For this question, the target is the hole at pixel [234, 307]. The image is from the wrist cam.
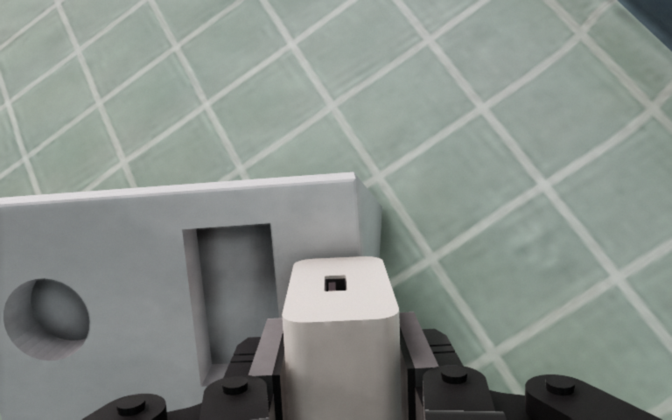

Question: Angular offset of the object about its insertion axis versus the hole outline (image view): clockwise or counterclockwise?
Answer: clockwise
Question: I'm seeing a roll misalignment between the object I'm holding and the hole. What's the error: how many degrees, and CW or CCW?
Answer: 1.6° CW
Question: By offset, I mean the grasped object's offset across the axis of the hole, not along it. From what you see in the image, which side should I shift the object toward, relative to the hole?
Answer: The left
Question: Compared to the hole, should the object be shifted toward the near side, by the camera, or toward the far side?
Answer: Toward the near side, 1.3 mm.
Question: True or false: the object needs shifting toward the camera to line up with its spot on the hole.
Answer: True
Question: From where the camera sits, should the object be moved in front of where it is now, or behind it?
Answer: in front
